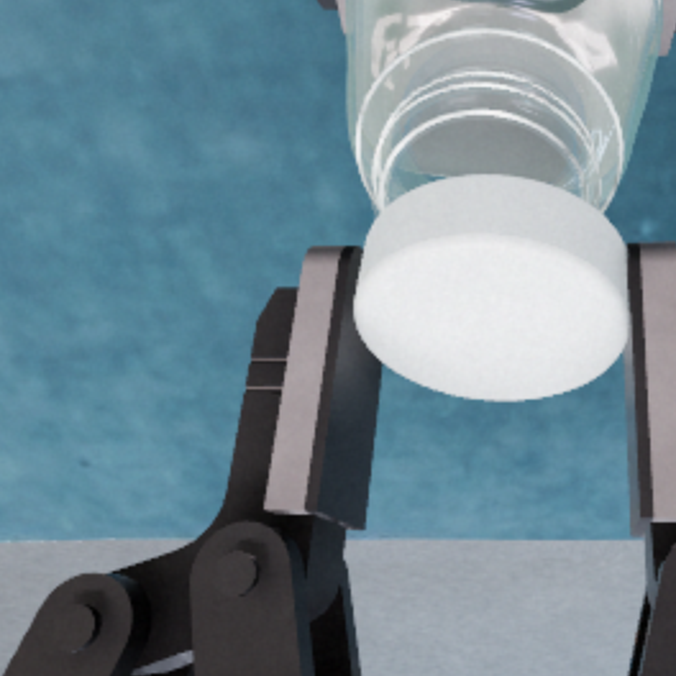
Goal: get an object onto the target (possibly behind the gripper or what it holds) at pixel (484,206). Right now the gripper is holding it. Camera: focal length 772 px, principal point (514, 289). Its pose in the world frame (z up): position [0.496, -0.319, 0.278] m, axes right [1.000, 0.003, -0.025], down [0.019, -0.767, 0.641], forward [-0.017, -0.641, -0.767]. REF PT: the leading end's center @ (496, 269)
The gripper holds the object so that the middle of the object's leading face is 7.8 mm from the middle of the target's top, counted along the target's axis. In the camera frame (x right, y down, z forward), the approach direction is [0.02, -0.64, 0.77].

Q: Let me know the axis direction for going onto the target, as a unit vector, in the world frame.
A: [0.00, 0.00, -1.00]
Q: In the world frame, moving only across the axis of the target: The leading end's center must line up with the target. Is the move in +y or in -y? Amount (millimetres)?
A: 6 mm +y
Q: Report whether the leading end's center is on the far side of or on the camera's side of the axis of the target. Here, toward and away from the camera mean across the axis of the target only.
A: far side
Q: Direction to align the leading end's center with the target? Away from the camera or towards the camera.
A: towards
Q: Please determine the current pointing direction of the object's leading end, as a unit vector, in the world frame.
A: [0.03, 0.21, -0.98]
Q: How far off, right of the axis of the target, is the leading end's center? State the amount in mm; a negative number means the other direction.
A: 3
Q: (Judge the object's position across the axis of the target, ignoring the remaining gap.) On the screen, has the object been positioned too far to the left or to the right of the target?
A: It has been positioned too far to the right.
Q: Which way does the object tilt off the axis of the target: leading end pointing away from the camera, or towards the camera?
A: towards
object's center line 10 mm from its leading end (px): (491, 324)
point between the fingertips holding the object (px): (495, 303)
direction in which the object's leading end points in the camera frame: [0.05, -0.79, 0.62]
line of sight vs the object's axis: 51°
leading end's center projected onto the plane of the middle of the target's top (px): (498, 239)
